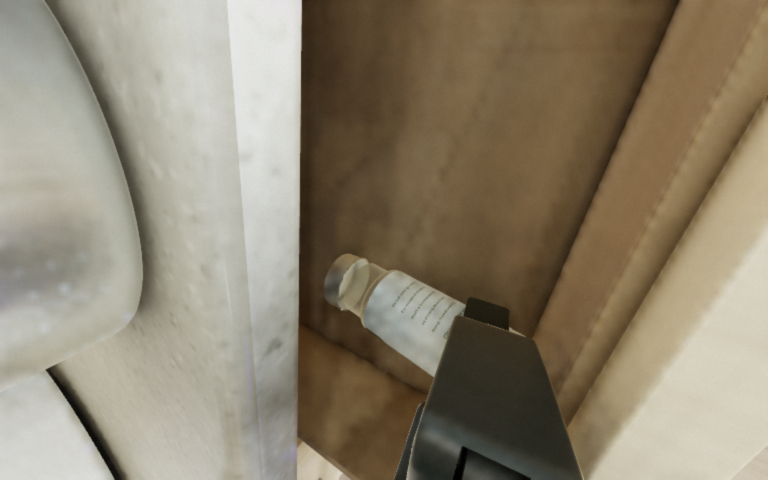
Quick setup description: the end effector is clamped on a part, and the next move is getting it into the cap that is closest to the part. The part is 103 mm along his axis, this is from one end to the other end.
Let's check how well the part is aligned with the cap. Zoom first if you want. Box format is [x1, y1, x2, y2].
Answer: [290, 150, 500, 360]
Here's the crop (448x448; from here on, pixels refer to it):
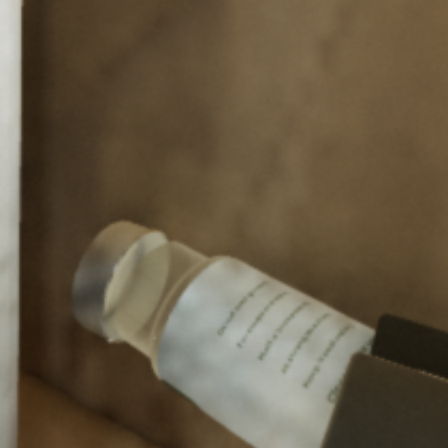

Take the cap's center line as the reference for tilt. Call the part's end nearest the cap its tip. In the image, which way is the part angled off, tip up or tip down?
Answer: Tip up

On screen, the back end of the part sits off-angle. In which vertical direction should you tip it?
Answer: Up

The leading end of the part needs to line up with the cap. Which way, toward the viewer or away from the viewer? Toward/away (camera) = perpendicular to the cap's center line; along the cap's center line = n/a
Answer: Away

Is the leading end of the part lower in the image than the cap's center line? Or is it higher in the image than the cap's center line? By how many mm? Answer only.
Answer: Higher, 0.5 mm

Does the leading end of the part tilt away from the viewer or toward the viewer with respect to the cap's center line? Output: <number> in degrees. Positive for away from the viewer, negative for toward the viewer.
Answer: 7

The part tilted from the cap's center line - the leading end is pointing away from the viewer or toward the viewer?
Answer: Away
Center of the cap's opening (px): x=138, y=286
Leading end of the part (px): x=155, y=292
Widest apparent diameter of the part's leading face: 112 px
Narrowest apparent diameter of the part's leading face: 57 px
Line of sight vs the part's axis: 59 degrees
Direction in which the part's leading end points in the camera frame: [-0.77, -0.35, 0.53]
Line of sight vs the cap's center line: 63 degrees
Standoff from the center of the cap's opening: 9.2 mm
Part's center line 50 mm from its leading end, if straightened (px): x=298, y=353
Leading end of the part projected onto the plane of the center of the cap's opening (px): x=132, y=282
